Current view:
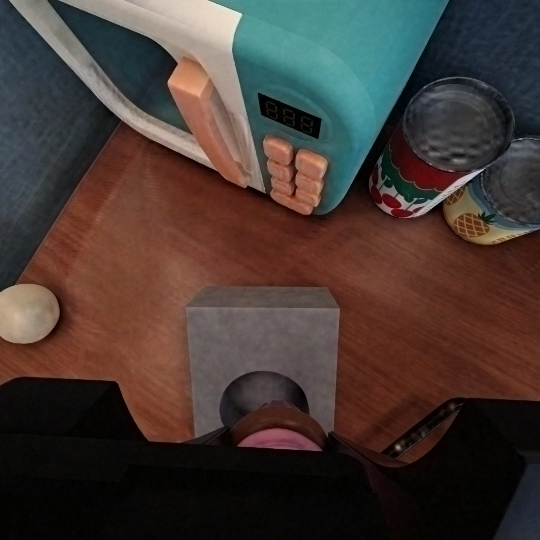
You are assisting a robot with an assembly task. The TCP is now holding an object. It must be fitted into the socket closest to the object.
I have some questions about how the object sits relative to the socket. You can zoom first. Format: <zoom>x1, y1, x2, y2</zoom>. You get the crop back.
<zoom>190, 320, 380, 510</zoom>
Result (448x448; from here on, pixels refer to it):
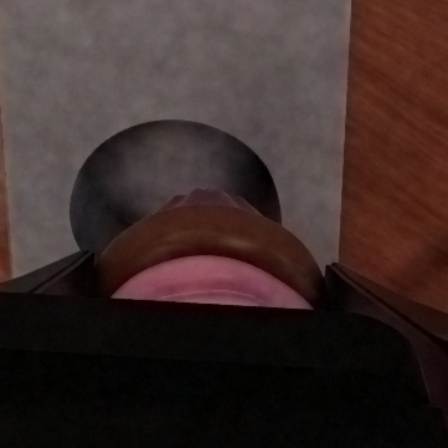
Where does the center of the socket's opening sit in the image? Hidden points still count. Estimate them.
(175, 216)
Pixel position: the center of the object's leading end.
(208, 233)
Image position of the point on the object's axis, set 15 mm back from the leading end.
(207, 285)
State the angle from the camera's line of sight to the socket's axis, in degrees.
40°
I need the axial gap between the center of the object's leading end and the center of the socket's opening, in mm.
5.8 mm
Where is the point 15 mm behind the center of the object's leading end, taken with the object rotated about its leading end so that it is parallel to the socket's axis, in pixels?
(207, 284)
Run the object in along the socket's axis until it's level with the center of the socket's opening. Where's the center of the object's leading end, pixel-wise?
(208, 216)
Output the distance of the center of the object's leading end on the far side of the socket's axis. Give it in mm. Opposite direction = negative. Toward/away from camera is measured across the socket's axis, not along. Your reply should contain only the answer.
-0.6
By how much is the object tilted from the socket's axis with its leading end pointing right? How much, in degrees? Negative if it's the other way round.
-1
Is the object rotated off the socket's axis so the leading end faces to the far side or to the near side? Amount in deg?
Near side, 1°
